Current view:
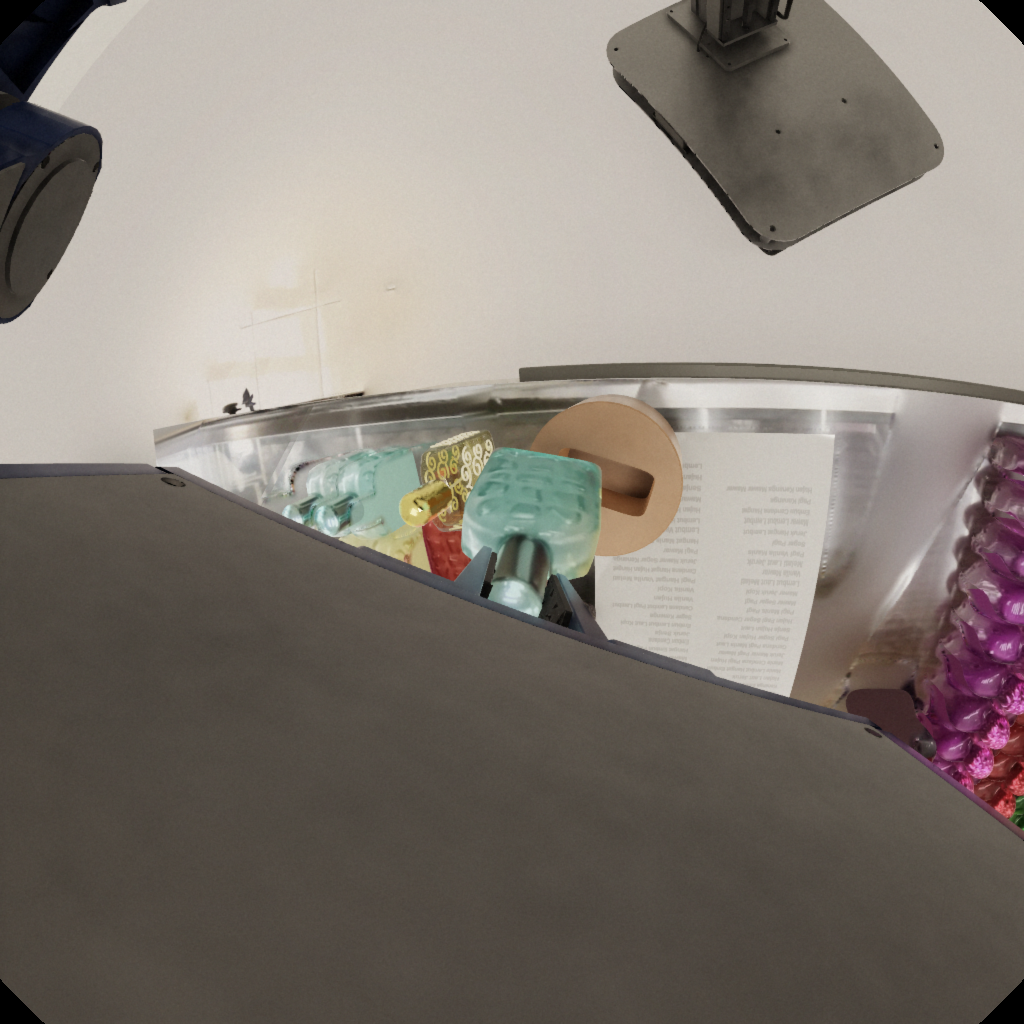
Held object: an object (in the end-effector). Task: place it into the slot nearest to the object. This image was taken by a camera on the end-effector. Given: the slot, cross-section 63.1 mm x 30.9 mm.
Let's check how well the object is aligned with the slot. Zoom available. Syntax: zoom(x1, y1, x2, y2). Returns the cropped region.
zoom(400, 330, 800, 730)
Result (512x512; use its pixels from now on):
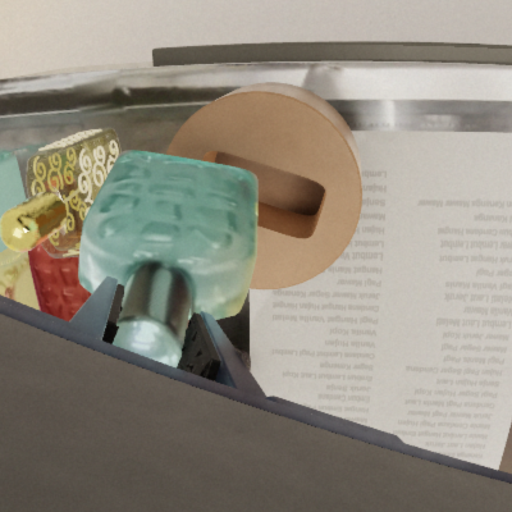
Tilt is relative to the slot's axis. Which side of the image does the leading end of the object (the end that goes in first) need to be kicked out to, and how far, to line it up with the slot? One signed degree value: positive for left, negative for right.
-9.1°
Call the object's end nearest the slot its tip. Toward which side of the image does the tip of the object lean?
Left
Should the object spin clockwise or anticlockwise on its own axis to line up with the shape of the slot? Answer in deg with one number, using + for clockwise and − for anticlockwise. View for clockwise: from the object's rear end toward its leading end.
+3.7
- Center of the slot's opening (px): [258, 194]
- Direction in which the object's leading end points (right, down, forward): [0.17, -0.49, 0.86]
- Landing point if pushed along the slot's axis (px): [208, 164]
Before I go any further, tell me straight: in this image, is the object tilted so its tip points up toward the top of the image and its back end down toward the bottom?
Yes
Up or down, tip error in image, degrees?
Up 10.0°
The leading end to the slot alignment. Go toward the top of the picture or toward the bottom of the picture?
Down
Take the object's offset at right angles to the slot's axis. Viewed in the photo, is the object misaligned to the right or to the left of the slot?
Left
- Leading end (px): [185, 186]
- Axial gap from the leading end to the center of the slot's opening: 44 mm
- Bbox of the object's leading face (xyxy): [113, 145, 260, 226]
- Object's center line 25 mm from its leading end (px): [178, 214]
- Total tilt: 13.6 degrees
